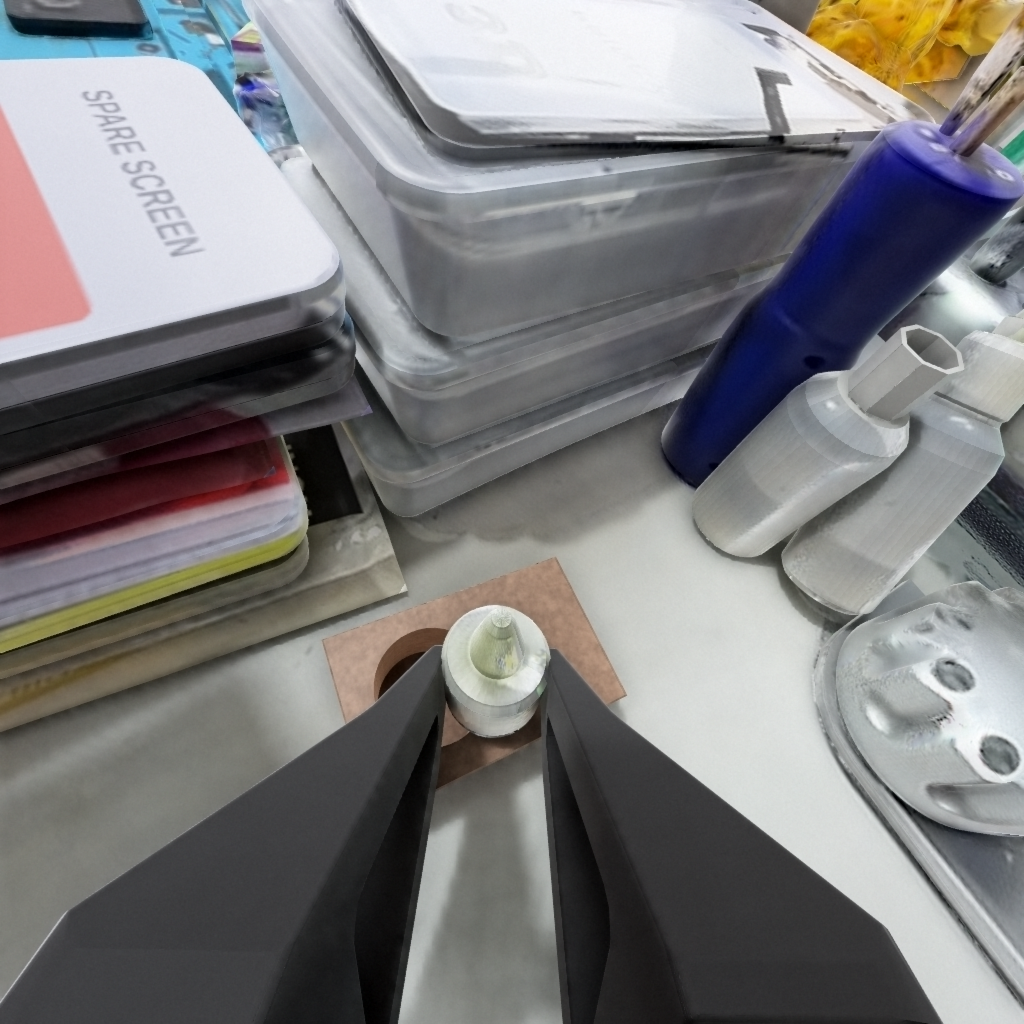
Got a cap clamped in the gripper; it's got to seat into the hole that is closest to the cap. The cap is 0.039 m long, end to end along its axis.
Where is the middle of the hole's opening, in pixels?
[432, 684]

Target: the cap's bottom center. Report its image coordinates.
[491, 686]

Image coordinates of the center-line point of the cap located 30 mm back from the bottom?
[495, 635]

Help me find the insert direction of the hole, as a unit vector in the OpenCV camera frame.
[-0.19, 0.49, 0.85]

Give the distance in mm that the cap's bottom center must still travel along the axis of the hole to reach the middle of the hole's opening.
Can't tell exactly when looking along the axis: about 0 to 13 mm. A side view would help.

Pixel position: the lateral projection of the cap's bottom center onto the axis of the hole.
[433, 678]

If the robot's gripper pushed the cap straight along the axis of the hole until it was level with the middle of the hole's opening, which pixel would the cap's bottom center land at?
[487, 692]

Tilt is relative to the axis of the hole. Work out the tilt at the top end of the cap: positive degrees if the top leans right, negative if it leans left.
-7.6°

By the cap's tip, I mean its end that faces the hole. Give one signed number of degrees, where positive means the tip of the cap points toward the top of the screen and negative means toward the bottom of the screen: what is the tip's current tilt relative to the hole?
-6.4

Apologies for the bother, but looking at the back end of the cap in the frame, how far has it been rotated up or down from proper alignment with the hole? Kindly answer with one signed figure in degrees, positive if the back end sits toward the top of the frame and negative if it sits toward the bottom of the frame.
+6.4°

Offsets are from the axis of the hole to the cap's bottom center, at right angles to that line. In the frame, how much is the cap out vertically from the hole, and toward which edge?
1.3 mm, toward the bottom edge

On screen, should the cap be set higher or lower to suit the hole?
higher

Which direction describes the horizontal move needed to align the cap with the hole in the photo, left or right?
Left

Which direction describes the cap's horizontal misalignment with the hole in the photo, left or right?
Right
